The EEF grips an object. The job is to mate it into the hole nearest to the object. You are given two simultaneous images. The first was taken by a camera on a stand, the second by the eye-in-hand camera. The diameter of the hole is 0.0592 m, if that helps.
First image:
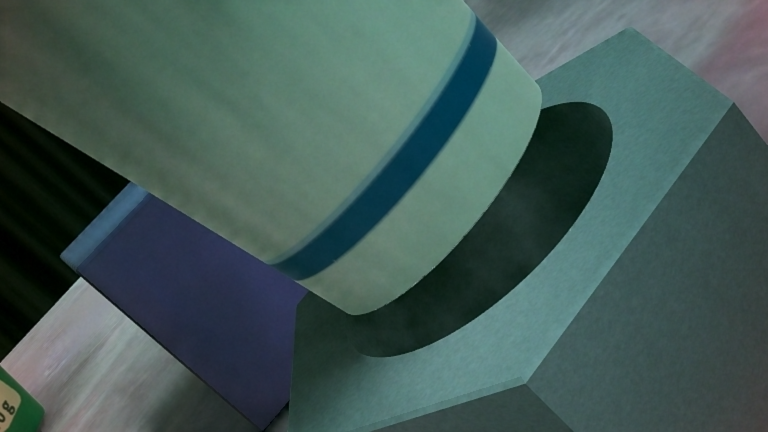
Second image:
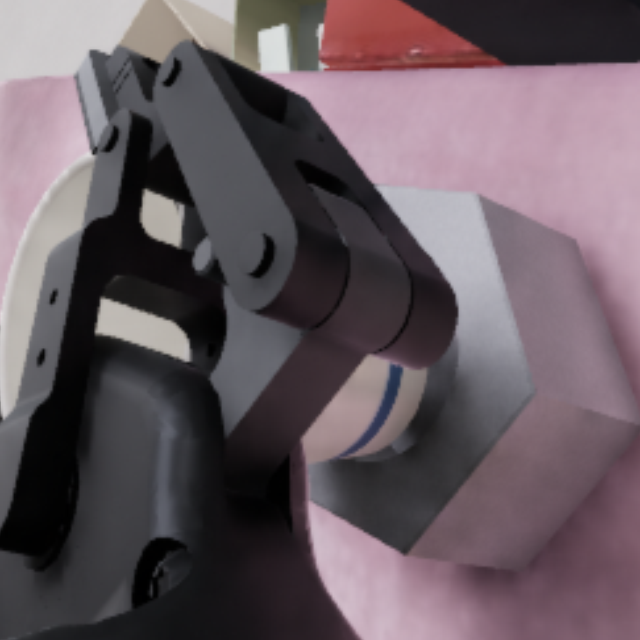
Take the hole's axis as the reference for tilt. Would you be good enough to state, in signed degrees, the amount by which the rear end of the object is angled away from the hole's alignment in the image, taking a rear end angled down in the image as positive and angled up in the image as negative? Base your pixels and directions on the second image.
+6°

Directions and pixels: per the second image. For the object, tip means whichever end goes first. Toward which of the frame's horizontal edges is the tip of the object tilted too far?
Toward the top edge

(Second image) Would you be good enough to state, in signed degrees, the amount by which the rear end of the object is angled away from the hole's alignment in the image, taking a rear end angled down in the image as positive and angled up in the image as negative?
+6°

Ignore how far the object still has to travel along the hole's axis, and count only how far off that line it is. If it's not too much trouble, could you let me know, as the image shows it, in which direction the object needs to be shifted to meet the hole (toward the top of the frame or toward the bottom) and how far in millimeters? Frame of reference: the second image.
Toward the top of the frame, 3.5 mm

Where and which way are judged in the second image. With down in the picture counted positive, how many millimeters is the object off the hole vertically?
3.5 mm

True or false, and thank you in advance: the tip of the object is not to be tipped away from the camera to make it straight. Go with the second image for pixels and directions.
True
